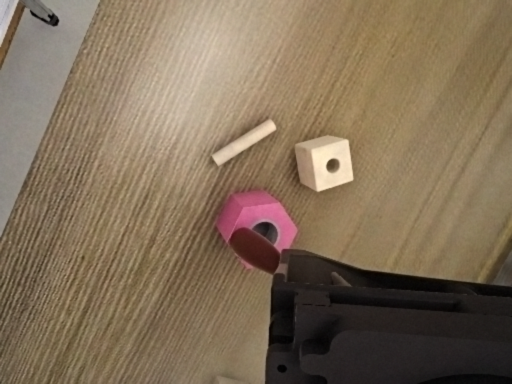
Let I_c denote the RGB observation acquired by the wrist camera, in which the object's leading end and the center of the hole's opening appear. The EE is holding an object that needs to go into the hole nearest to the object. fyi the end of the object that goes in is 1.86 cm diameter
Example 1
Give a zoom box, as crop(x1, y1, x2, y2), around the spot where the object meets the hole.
crop(160, 180, 300, 320)
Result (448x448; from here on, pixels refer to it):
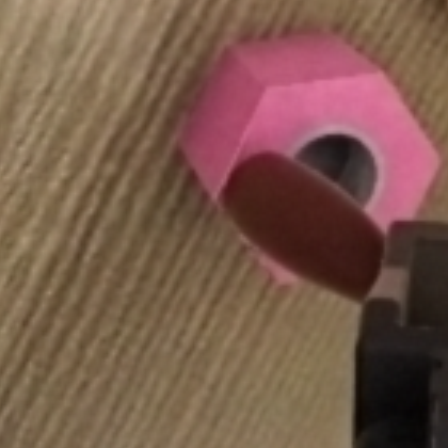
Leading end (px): [261, 191]
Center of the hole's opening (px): [331, 180]
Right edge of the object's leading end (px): [300, 183]
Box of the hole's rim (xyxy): [284, 133, 376, 226]
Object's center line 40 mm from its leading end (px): [363, 271]
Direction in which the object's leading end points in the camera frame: [-0.47, -0.23, 0.85]
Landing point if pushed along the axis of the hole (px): [259, 188]
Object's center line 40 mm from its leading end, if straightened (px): [325, 278]
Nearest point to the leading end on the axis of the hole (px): [333, 183]
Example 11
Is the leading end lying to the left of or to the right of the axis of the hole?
Left
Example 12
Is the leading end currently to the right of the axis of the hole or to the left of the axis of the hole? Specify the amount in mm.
Left, 15.2 mm
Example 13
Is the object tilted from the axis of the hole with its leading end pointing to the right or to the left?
Left
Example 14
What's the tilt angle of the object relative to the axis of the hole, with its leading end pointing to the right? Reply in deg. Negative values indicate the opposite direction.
-10
